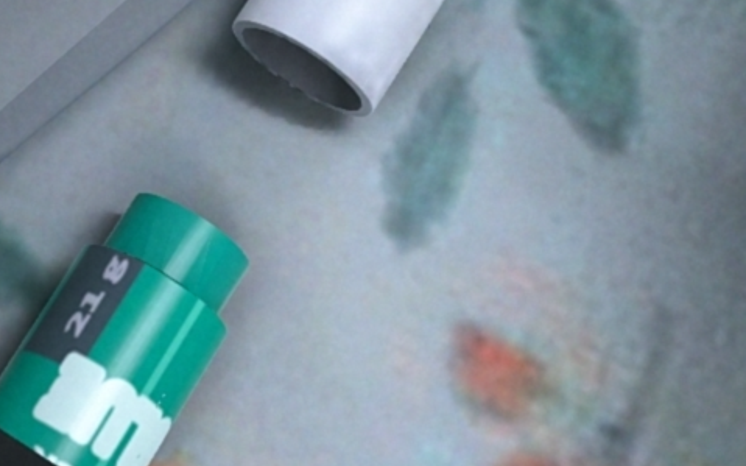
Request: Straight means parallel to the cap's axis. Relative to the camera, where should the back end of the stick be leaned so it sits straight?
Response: Away from the camera

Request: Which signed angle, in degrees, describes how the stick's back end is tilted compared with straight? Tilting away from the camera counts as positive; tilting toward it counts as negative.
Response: -6°

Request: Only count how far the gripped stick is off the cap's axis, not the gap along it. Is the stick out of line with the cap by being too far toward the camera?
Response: No
